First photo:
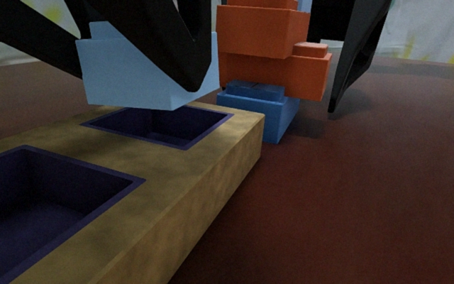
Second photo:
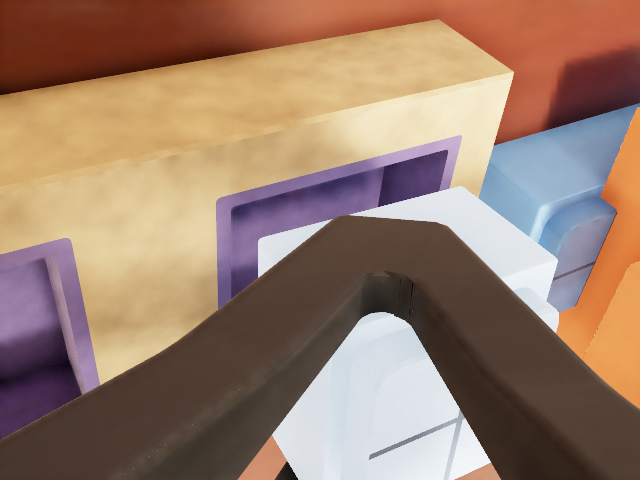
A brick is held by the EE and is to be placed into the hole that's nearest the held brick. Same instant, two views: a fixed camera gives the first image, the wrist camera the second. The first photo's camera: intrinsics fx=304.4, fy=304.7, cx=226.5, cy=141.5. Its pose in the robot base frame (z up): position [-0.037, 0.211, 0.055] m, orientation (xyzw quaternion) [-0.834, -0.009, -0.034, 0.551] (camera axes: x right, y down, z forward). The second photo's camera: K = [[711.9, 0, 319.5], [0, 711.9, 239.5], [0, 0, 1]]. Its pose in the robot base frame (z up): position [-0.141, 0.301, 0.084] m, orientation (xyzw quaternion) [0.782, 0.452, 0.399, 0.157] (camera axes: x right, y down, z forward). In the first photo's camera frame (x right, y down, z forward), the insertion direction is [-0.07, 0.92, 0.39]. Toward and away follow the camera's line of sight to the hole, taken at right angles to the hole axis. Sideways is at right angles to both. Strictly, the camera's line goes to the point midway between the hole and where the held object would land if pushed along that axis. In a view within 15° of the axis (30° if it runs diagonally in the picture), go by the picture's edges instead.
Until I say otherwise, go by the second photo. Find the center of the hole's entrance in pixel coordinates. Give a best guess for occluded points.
[335, 268]

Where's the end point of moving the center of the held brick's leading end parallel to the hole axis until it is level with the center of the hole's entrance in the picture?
[328, 264]

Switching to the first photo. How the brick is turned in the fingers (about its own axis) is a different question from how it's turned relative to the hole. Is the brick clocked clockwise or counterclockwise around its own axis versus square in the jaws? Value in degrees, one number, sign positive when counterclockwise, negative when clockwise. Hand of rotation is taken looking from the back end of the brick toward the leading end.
-1.6

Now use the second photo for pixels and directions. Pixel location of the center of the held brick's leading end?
[358, 302]

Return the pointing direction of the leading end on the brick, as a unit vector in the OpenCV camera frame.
[-0.47, -0.52, 0.71]

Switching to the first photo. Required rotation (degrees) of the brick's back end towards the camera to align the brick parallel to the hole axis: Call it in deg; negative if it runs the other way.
2.9

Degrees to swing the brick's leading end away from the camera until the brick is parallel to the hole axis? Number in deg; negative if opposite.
2.9

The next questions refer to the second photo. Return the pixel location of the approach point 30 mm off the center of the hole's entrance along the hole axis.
[452, 417]

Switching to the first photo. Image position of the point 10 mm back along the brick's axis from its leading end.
[154, 65]

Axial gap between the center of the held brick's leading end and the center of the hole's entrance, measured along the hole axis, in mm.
8.6 mm

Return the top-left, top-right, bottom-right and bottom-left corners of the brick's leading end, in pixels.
[87, 104], [148, 84], [220, 87], [172, 110]

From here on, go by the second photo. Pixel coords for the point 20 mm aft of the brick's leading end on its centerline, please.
[440, 396]

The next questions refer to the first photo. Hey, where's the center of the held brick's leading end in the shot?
[158, 95]

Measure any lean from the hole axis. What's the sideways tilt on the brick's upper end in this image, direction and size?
Left, 5.9°

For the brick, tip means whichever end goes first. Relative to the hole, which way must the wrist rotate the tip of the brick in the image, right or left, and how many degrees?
Left, 5.9 degrees

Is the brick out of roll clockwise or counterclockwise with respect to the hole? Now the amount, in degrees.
Clockwise, 1.4°

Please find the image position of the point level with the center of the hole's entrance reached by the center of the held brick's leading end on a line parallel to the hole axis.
[158, 119]

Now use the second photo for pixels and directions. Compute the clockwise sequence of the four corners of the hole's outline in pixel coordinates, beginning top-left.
[230, 207], [449, 148], [410, 311], [231, 378]

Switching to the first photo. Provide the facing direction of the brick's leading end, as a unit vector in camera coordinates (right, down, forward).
[0.04, 0.93, 0.37]

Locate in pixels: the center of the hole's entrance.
[164, 118]

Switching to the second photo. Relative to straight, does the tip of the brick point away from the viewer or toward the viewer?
away

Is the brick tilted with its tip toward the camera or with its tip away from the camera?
It's tilted 6.0° with its tip away from the camera.
